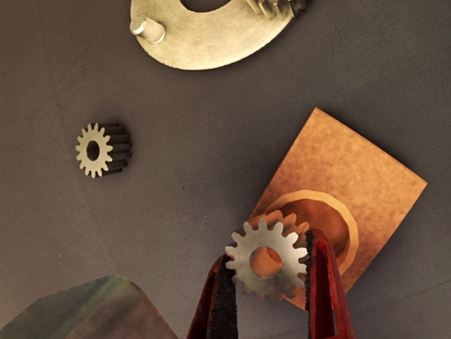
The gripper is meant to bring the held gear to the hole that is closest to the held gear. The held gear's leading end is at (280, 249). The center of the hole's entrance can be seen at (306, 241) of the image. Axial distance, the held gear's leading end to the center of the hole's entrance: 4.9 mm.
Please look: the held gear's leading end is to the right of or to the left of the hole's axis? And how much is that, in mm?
left, 12.4 mm
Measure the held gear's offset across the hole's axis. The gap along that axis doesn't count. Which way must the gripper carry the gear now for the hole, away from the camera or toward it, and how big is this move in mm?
Toward the camera, 7.0 mm.
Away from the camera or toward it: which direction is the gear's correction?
Toward the camera.
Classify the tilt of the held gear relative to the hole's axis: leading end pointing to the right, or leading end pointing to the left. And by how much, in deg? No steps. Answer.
right, 9°
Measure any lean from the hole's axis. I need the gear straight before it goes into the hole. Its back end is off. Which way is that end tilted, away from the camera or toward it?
Toward the camera.
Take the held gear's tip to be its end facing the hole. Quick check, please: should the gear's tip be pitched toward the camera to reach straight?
Yes
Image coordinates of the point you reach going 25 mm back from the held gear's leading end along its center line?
(265, 263)
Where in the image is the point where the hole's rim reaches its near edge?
(320, 200)
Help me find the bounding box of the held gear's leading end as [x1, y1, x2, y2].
[244, 210, 319, 285]
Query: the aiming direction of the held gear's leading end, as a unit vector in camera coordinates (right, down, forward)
[0.31, -0.12, 0.94]
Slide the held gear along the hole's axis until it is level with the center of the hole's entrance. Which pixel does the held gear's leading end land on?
(282, 245)
